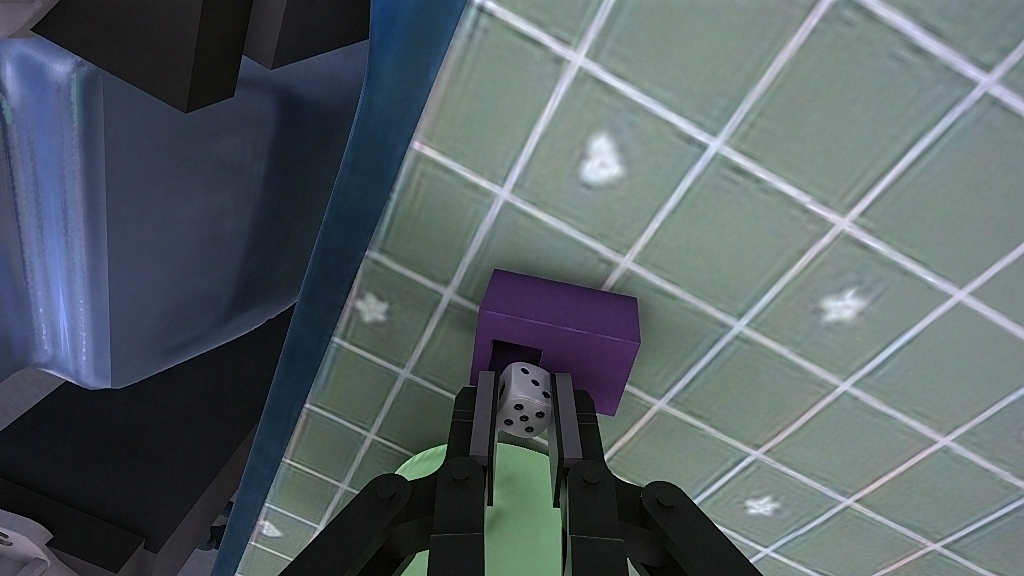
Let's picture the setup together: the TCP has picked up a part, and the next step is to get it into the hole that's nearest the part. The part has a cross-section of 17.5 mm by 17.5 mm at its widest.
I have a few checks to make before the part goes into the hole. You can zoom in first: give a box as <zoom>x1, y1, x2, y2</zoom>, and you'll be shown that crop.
<zoom>460, 320, 620, 480</zoom>
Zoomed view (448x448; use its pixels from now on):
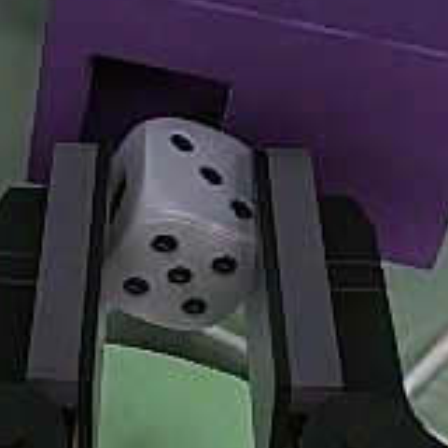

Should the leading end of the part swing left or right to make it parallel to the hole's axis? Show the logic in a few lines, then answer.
Leading end at [178, 172]
10 mm back along its center line: [179, 230]
If it were straight, that would be at [167, 228]
The difference has a component of 12.2 px right
At about 8.43 px/mm, that's 12.2 / 8.43 = 1.4 mm
Its tail end leans asin(1.4 / 10) = 8° that way, so its leading end points left
Answer: Right

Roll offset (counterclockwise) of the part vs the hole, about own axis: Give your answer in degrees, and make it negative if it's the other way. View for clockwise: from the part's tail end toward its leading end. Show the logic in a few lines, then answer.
Across its leading end, its midline runs from [115, 149] to [240, 194]
Matched to the hole, that would run from [109, 164] to [247, 180]
So it's rolled about 17° clockwise
Answer: -17

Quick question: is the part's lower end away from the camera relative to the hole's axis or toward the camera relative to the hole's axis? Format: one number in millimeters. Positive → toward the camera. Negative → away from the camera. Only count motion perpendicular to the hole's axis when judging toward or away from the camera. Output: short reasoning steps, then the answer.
Leading end at [178, 172], hole at [150, 124]
Gap along the axis ≈ 2.4 mm
Pushed straight in, it lands at [181, 159]
Its miss has a component of 27.5 px away from the camera
Scale that way ≈ 6.04 px/mm
Offset = 27.5 / 6.04 = 4.6 mm
Answer: -4.6

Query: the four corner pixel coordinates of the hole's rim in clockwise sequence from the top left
[87, 52], [234, 83], [209, 192], [70, 162]

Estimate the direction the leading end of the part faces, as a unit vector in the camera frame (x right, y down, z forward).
[0.01, -0.54, 0.84]

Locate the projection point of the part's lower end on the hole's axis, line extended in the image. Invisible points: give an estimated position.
[147, 136]
